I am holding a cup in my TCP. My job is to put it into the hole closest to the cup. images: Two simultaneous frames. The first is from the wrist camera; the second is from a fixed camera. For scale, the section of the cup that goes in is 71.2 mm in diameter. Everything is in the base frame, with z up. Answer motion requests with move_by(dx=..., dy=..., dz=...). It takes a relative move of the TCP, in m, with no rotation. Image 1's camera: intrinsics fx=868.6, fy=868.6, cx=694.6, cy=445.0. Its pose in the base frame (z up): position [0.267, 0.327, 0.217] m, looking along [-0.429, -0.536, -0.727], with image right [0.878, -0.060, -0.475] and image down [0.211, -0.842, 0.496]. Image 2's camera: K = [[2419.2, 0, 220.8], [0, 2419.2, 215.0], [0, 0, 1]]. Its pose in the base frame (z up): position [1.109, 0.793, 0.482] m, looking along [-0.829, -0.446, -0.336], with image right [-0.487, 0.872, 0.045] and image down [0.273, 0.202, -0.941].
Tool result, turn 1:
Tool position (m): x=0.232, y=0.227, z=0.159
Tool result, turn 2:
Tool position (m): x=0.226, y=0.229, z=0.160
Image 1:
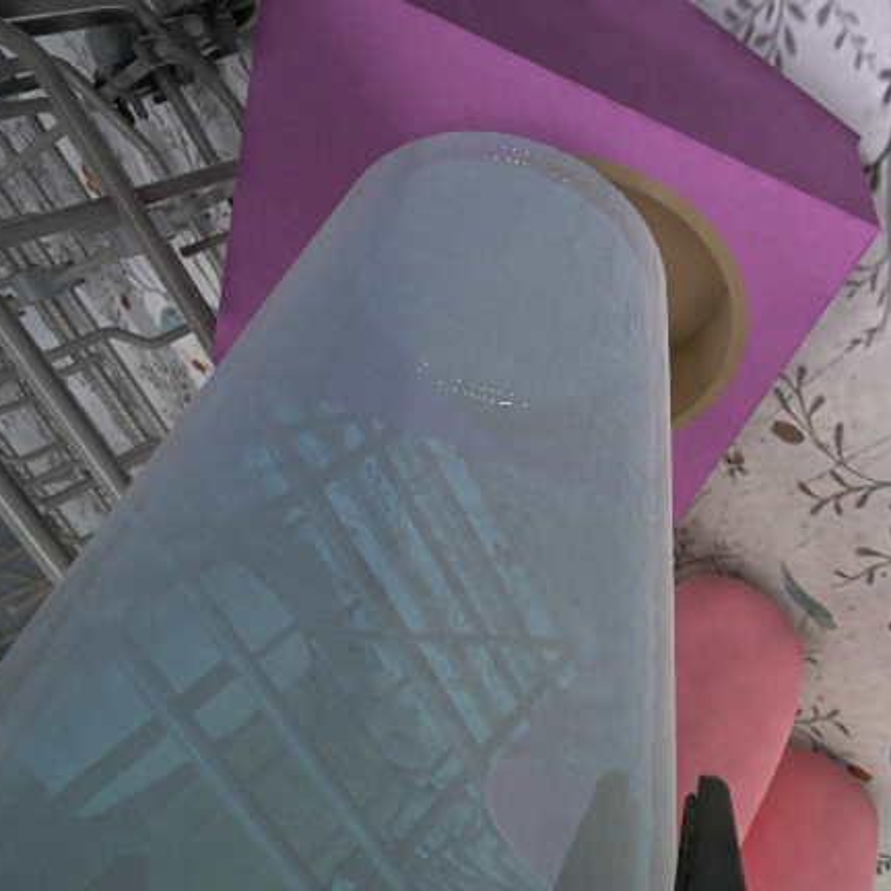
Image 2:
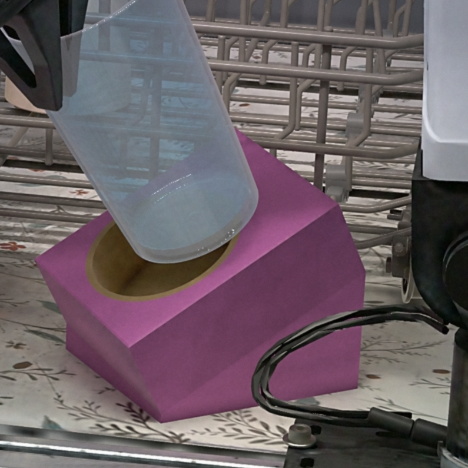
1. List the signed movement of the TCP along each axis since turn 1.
x=-0.006, y=0.002, z=0.001
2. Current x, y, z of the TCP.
x=0.226, y=0.229, z=0.160
